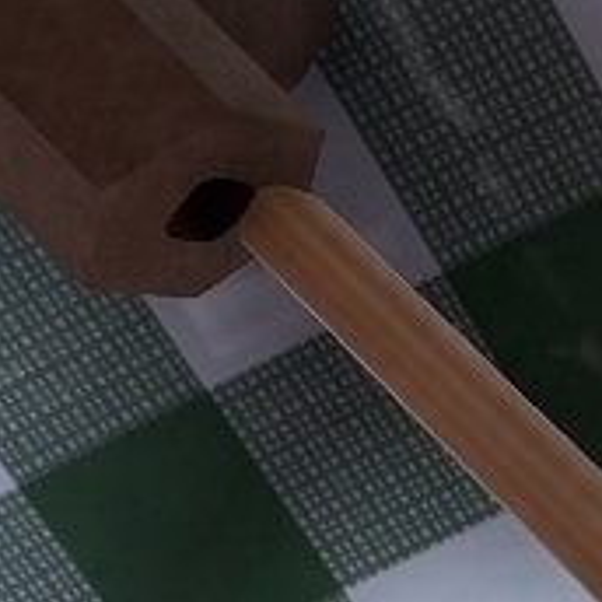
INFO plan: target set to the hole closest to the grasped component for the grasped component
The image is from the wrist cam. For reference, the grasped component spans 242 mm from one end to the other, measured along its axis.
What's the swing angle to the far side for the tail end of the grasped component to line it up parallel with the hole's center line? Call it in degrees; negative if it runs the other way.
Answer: 16
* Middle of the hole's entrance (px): (211, 210)
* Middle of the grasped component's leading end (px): (274, 213)
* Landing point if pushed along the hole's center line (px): (243, 182)
